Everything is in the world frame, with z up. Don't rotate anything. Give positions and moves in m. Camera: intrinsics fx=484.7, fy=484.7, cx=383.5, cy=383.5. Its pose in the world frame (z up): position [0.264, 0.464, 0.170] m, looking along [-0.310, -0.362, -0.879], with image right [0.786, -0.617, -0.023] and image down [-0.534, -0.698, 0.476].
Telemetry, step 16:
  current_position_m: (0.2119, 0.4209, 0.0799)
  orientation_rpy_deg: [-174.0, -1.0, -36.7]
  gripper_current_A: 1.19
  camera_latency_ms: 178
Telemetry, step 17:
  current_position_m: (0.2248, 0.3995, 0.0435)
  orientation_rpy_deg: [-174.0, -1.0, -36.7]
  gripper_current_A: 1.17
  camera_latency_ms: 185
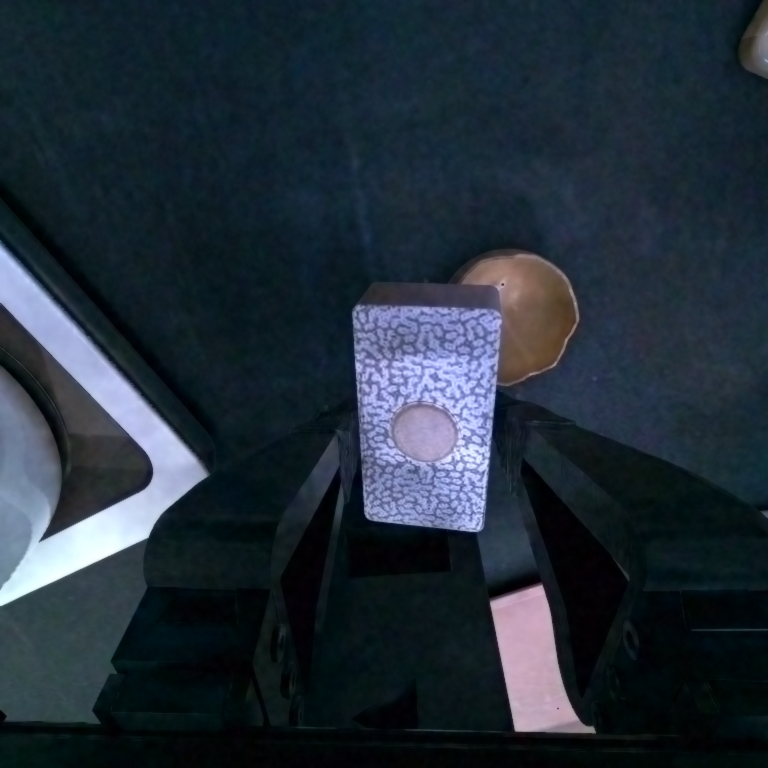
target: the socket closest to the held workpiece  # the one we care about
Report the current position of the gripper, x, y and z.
(0.2248, 0.3995, 0.0435)
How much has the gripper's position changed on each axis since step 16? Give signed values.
(0.0129, -0.0214, -0.0364)
